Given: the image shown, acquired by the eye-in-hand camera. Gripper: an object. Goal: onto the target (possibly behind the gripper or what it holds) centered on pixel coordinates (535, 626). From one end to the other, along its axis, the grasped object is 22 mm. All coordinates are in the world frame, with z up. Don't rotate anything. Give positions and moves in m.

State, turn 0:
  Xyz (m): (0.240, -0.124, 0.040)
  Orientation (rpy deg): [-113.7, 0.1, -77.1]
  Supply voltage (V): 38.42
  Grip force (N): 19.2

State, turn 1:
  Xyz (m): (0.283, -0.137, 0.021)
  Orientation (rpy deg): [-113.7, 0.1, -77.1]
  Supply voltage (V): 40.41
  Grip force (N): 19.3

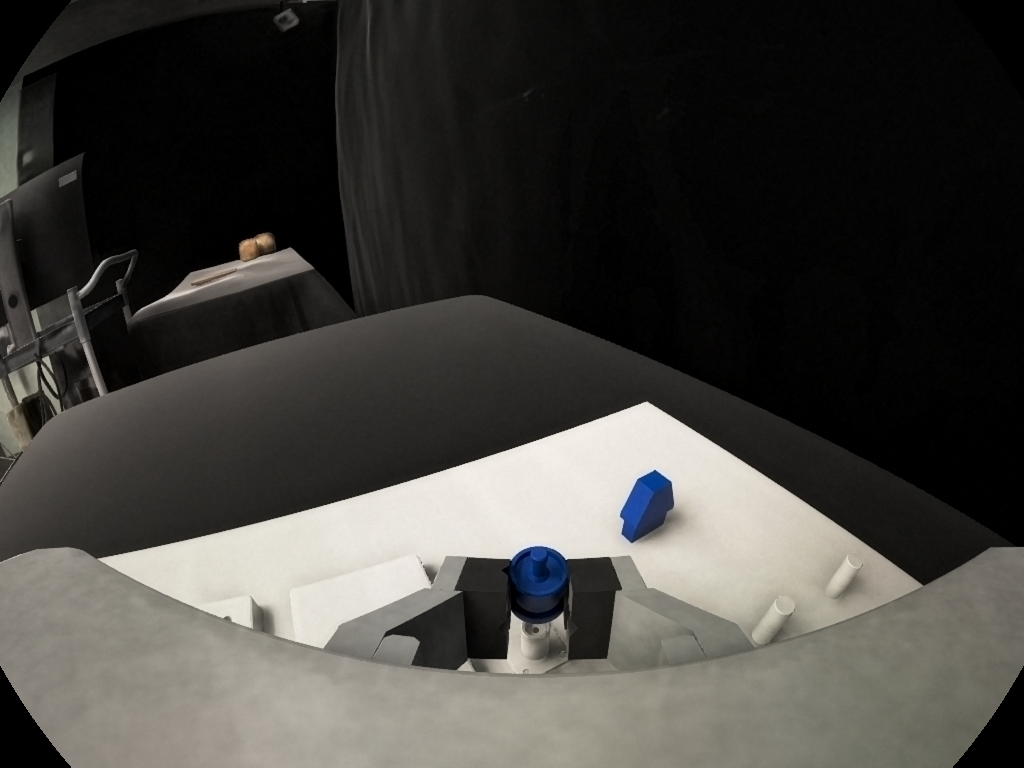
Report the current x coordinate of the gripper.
0.283 m

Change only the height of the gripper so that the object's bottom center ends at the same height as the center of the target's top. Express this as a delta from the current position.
(0.000, 0.000, -0.018)
